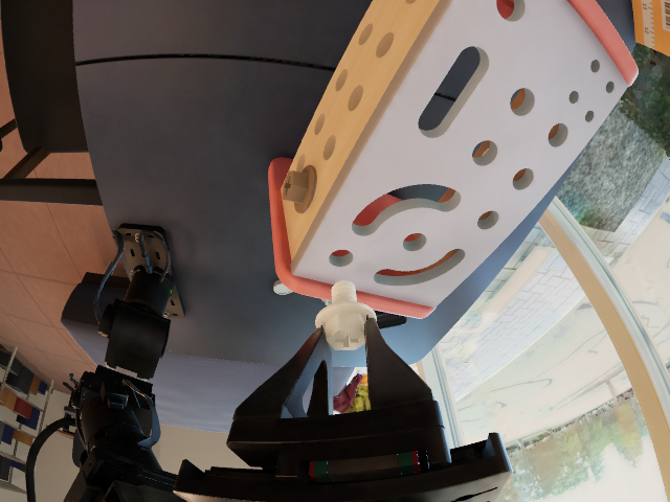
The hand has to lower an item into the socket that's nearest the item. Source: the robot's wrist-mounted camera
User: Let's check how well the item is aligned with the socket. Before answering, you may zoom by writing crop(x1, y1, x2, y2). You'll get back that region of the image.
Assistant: crop(280, 240, 420, 380)
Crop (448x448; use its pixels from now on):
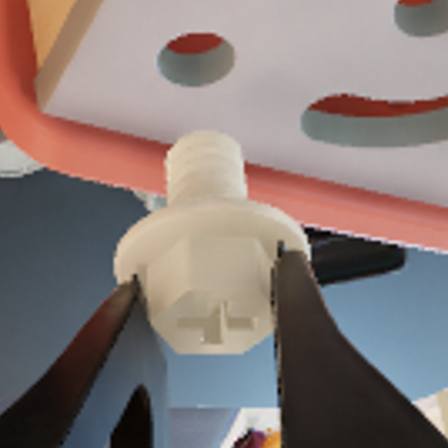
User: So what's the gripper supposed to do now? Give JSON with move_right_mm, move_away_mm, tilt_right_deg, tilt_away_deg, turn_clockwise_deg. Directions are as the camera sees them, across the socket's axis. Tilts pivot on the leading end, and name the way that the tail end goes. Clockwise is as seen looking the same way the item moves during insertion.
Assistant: {"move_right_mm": 0.4, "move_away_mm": -4.9, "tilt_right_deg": 2, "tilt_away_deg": 5, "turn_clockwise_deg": 0}
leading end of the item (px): (205, 149)
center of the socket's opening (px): (196, 60)
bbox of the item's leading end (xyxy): [170, 125, 239, 172]
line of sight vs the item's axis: 47 degrees
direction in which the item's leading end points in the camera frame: [-0.04, -0.65, 0.76]
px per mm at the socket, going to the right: 5.1
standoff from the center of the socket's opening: 18.2 mm
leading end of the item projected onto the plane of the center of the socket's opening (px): (196, 77)
